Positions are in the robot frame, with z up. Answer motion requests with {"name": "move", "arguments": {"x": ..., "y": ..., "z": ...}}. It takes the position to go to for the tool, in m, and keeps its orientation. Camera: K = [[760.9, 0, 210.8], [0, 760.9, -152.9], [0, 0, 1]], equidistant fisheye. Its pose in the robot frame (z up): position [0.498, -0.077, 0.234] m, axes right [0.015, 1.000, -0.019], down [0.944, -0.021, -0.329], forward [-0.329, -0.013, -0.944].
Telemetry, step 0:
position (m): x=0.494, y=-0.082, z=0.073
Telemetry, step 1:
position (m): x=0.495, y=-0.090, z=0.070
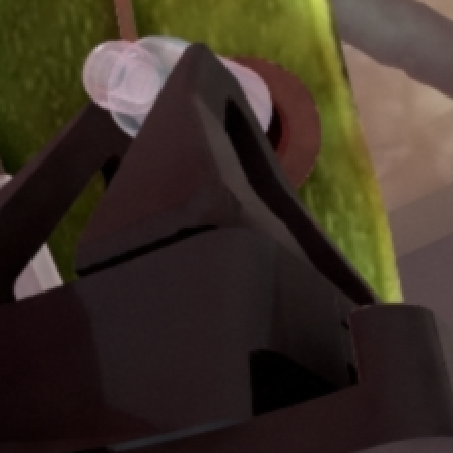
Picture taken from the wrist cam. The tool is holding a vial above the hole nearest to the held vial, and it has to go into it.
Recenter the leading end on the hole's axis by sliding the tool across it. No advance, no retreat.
{"name": "move", "arguments": {"x": 0.501, "y": -0.088, "z": 0.070}}

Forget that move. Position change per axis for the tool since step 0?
x=0.001, y=-0.008, z=-0.003
